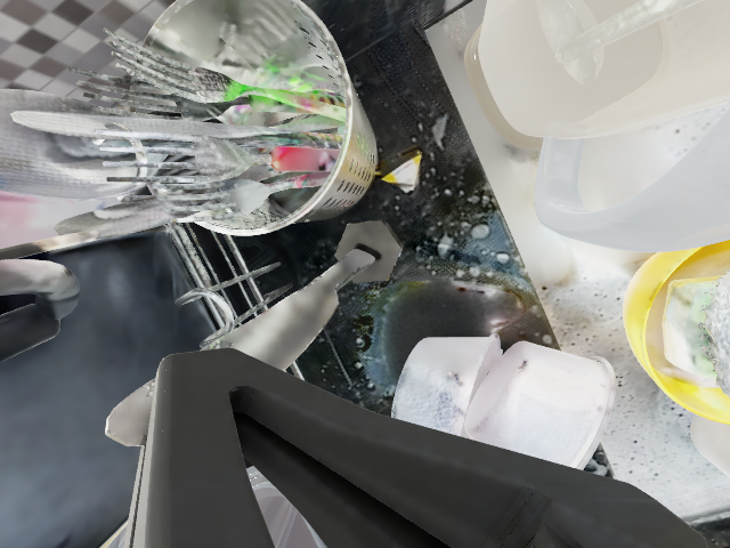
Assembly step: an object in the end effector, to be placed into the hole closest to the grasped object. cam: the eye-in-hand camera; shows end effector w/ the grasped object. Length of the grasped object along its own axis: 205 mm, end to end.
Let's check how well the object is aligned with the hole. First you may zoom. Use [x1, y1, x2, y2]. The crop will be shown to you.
[290, 200, 410, 320]
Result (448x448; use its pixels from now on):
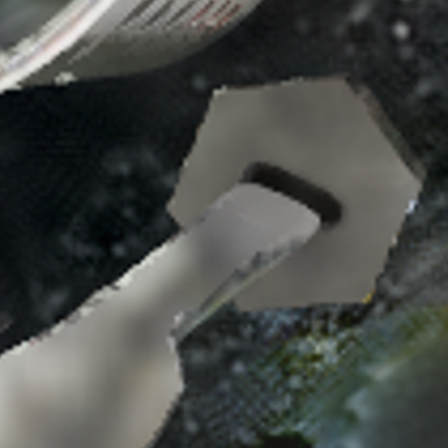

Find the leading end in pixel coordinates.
[284, 201]

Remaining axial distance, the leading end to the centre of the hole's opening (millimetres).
Hard to tell from nearly end-on: probably 5 to 33 mm. A side view would settle it.

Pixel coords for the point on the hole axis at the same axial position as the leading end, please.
[278, 208]

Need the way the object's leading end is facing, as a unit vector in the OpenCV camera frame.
[0.16, -0.20, 0.97]

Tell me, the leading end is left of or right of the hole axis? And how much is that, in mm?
Right, 1.3 mm

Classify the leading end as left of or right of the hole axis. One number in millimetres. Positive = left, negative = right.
-1.3

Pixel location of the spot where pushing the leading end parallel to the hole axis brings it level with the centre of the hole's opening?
[297, 191]

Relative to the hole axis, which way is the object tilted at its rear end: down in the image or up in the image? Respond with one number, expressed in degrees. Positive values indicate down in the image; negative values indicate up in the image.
+1

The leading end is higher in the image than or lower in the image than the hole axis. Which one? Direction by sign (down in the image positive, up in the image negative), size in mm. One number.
-1.4

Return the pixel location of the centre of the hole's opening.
[291, 197]
